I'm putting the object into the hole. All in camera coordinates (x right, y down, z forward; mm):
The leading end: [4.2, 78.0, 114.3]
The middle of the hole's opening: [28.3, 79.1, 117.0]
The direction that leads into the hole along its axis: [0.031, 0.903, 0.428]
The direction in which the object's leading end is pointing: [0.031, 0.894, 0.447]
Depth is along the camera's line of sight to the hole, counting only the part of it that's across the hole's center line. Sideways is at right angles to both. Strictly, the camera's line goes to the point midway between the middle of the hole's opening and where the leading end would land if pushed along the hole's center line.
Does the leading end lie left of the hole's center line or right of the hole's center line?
left
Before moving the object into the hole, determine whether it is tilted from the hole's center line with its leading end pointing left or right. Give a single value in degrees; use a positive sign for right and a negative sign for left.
-0.2
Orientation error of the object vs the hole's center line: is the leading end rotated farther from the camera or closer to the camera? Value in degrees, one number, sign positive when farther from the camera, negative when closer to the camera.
+1.2
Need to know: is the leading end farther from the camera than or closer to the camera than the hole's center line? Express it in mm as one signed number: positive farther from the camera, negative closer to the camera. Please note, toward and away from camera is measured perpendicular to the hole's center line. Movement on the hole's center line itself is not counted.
-6.2
